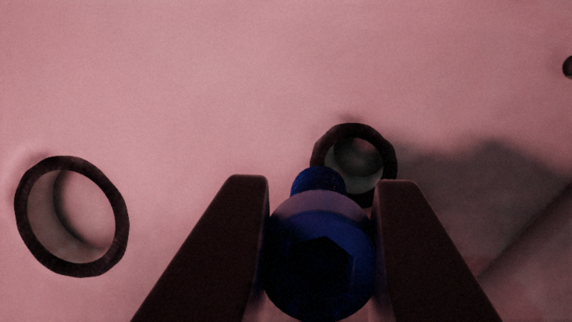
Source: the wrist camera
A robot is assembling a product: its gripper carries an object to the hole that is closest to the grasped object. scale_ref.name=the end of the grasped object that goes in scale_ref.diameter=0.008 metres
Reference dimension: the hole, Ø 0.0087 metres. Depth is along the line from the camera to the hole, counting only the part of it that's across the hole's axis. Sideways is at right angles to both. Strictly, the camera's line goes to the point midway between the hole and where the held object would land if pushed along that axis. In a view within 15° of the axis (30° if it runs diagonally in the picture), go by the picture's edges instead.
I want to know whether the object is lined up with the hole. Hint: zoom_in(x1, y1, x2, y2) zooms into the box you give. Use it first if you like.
zoom_in(230, 80, 450, 300)
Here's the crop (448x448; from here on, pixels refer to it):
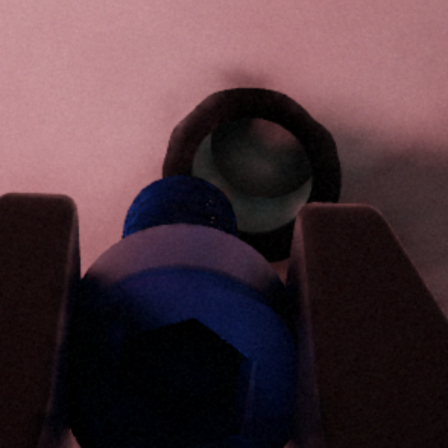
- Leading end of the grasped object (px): (180, 226)
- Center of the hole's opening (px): (250, 177)
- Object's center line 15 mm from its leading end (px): (180, 298)
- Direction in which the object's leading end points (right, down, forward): [0.05, -0.24, 0.97]
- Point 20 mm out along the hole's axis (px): (210, 266)
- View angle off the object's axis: 17 deg
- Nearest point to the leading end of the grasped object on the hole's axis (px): (246, 187)
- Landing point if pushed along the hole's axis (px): (187, 215)
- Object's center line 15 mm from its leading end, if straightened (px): (138, 299)
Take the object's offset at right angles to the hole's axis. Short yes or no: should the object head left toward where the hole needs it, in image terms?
No
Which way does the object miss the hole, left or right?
left
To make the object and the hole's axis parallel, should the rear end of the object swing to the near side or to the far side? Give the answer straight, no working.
Far side
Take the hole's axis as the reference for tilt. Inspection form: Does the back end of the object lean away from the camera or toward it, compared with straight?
The back end leans 5° toward the camera.
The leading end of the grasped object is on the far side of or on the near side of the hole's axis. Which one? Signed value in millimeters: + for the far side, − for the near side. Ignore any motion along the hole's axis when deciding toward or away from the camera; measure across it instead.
5
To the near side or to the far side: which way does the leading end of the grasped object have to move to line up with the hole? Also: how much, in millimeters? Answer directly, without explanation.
Near side, 5 mm
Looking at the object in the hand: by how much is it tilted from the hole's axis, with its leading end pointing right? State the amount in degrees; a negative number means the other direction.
-9
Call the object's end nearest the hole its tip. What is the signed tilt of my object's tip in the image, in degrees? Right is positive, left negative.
-9°
